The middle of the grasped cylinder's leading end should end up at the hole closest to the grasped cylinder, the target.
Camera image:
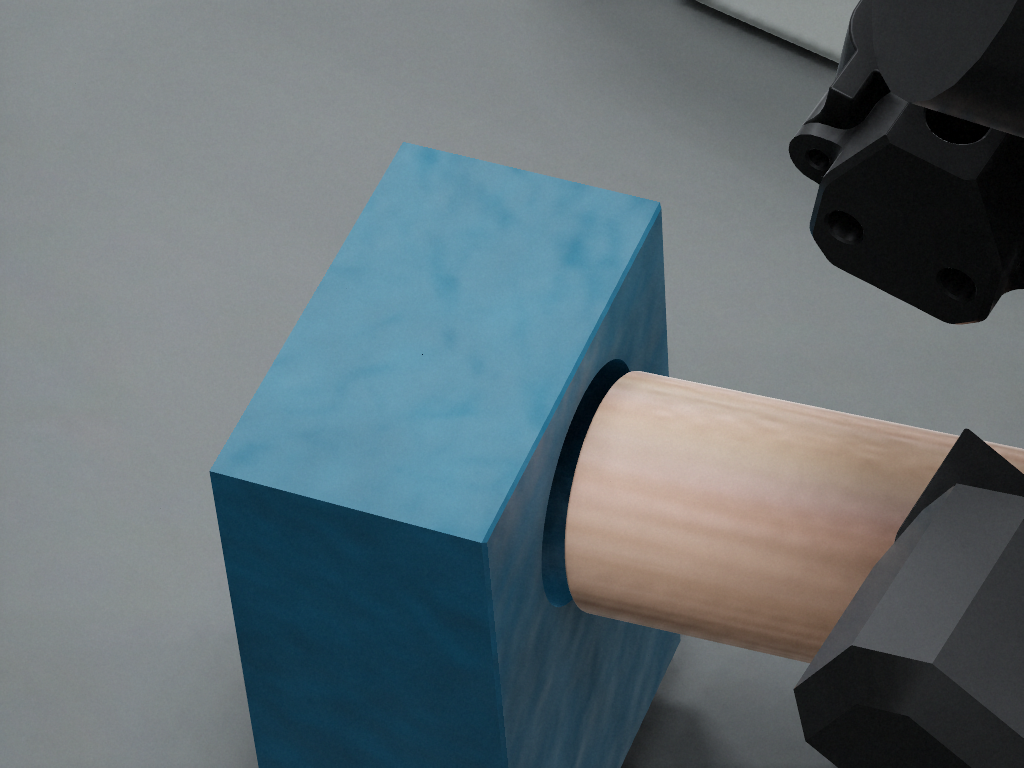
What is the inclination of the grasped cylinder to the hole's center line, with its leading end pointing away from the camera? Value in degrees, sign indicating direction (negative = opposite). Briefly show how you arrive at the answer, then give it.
If it were straight, the grasped cylinder would be seen about 75° from end-on
It's seen about 71° from end-on
Its back end leans 75 - 71 = 4° towards the camera, so its leading end points away from the camera
Final answer: 4
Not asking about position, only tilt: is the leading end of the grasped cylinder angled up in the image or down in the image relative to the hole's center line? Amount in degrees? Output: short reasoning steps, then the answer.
Leading end at [612, 491]
30 mm back along its center line: [772, 526]
If it were straight, that would be at [773, 533]
The difference has a component of 6.7 px up in the image
At about 5.77 px/mm, that's 6.7 / 5.77 = 1.2 mm
Its back end leans asin(1.2 / 30) = 2° that way, so its leading end points down in the image
Final answer: down, 2°
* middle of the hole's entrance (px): [588, 483]
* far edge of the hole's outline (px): [621, 491]
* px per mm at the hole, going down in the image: 5.7
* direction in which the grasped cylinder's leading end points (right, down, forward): [-0.91, -0.19, 0.36]
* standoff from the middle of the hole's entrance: 4.6 mm
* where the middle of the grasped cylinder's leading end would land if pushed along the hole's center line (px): [588, 485]
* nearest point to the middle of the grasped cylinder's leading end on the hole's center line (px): [612, 489]
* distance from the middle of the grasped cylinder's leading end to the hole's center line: 0.4 mm
